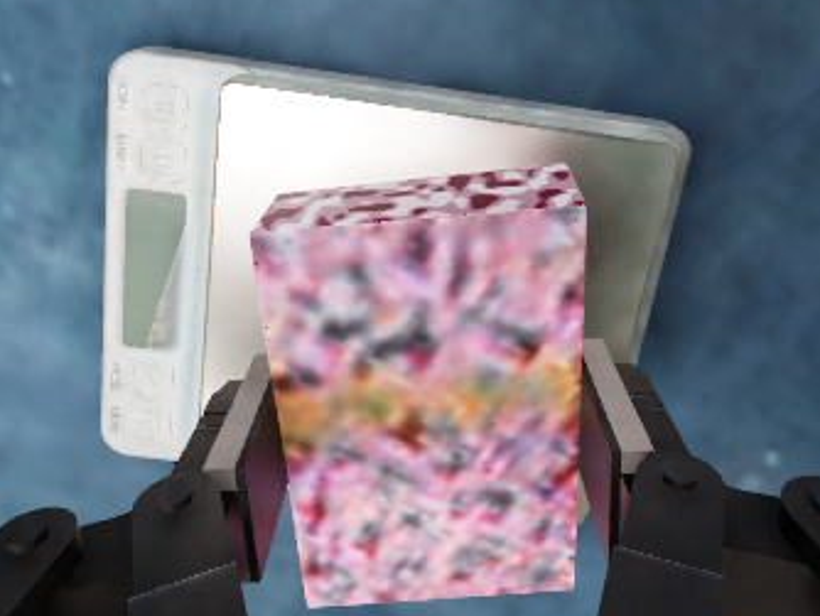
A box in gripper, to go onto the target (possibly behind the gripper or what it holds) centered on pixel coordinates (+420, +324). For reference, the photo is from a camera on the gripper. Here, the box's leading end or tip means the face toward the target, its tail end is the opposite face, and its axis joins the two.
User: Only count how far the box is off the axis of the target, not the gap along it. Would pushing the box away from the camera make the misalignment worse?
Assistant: Yes
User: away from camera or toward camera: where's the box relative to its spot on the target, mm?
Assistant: away from camera, 3.9 mm
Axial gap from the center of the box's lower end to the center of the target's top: 13.1 mm
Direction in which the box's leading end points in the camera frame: [-0.01, -0.38, 0.92]
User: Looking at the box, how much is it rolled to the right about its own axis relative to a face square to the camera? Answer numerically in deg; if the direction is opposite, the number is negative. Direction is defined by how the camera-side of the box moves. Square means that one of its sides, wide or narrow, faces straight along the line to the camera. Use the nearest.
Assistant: -3
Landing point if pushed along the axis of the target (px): [430, 340]
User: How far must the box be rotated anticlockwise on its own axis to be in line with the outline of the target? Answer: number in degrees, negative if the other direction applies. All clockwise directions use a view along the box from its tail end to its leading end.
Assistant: -12
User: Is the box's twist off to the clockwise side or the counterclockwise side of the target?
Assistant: counterclockwise
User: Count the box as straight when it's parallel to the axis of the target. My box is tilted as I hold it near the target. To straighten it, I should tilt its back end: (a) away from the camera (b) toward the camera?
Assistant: b
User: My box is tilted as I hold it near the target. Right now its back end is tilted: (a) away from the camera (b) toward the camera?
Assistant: a
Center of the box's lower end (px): [430, 371]
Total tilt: 7°
